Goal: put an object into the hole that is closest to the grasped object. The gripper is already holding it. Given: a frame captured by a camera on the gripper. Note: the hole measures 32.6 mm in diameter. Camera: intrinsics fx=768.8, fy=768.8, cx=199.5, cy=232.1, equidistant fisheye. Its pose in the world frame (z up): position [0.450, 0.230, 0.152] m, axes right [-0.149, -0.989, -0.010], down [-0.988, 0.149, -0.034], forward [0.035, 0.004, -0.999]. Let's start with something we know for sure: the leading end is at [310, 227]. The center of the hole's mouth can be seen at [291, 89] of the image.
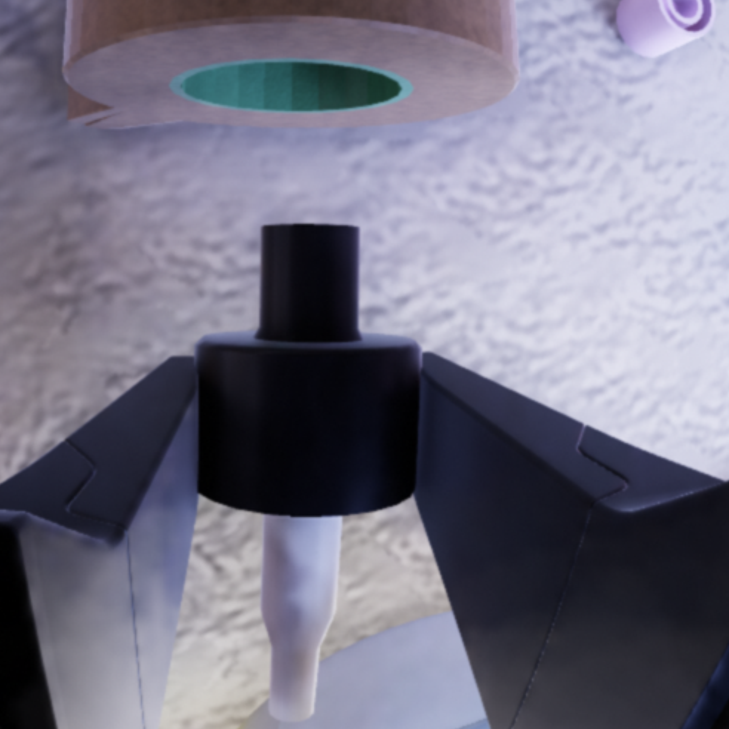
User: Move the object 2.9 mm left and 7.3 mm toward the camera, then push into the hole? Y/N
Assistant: No. That move goes the wrong way. Shift the object 2.9 mm left and 7.3 mm away from the camera. Then guide it straight in.
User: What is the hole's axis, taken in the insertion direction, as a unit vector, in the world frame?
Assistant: [0.98, -0.17, 0.00]
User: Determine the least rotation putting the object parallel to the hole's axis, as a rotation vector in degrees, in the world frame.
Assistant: [0, -1, 0]
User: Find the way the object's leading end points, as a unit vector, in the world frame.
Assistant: [0.99, -0.17, -0.02]
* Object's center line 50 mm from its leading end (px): [299, 581]
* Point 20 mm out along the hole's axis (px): [289, 225]
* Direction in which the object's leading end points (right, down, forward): [0.02, -1.00, 0.05]
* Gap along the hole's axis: 20.5 mm
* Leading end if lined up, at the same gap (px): [289, 229]
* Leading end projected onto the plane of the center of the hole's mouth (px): [311, 78]
